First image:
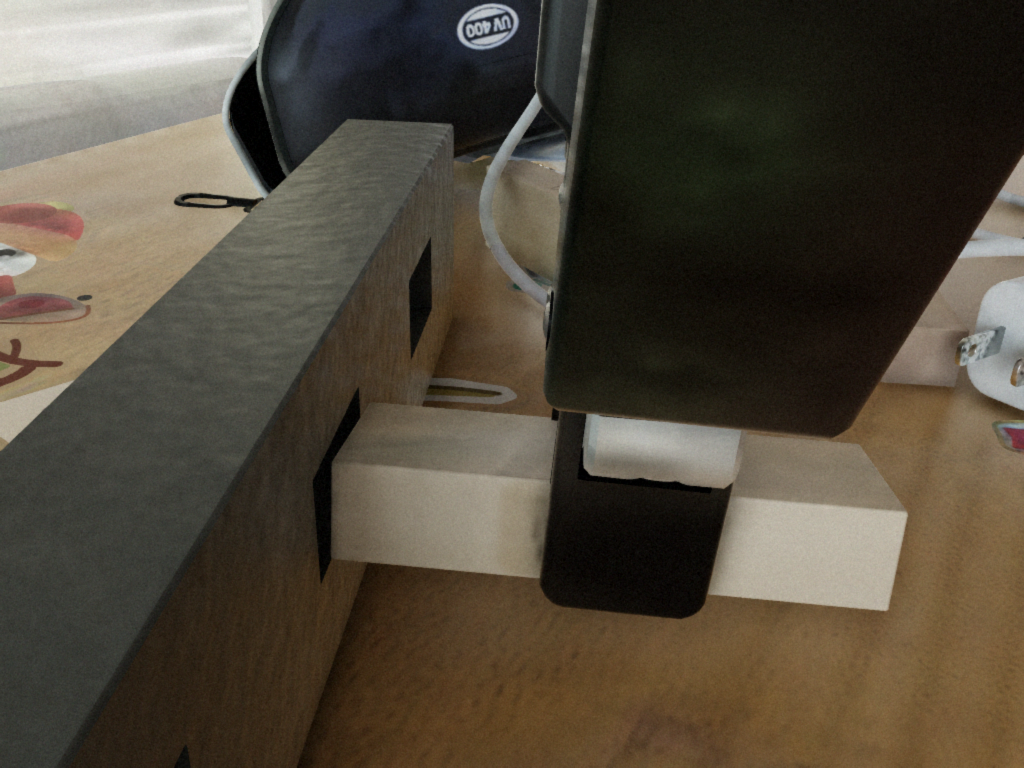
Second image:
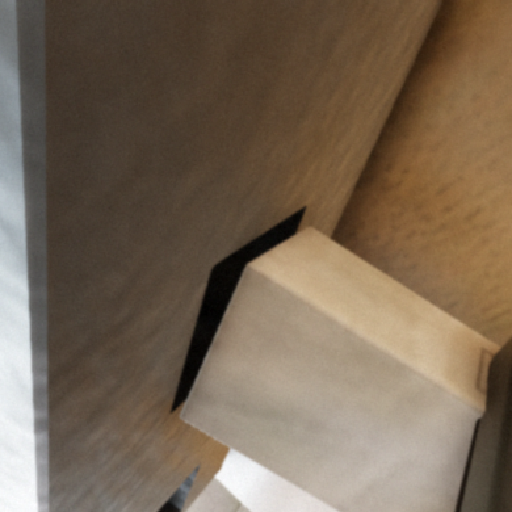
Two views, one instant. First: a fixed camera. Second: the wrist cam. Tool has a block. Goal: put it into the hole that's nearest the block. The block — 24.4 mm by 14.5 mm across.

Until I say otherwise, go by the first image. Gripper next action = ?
Roll the block 9° anticlockwise, as seen from its tail end. Then push it straight in.

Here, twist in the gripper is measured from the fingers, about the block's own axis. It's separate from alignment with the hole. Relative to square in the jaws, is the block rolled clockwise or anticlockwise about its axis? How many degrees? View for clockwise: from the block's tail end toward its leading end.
Clockwise, 11°
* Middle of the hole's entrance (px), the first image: (340, 479)
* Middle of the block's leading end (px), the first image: (351, 475)
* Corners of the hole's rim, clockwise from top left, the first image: (358, 385), (363, 479), (320, 585), (312, 480)
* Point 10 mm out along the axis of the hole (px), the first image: (409, 484)
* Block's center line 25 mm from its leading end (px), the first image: (523, 490)
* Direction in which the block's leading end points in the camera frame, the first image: [-1.00, -0.08, 0.05]
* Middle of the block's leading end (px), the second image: (245, 318)
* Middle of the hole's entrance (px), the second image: (238, 310)
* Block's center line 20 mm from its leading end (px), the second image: (382, 402)
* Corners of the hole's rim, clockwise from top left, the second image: (212, 266), (307, 204), (253, 336), (169, 415)
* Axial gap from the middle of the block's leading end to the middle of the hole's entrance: 1.5 mm
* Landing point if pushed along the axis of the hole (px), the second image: (235, 312)
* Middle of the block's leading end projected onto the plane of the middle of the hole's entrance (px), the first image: (341, 474)

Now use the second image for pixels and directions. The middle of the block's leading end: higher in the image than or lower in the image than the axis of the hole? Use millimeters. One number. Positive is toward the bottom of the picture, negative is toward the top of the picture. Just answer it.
0.3

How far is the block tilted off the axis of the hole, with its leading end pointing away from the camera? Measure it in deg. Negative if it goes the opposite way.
-1
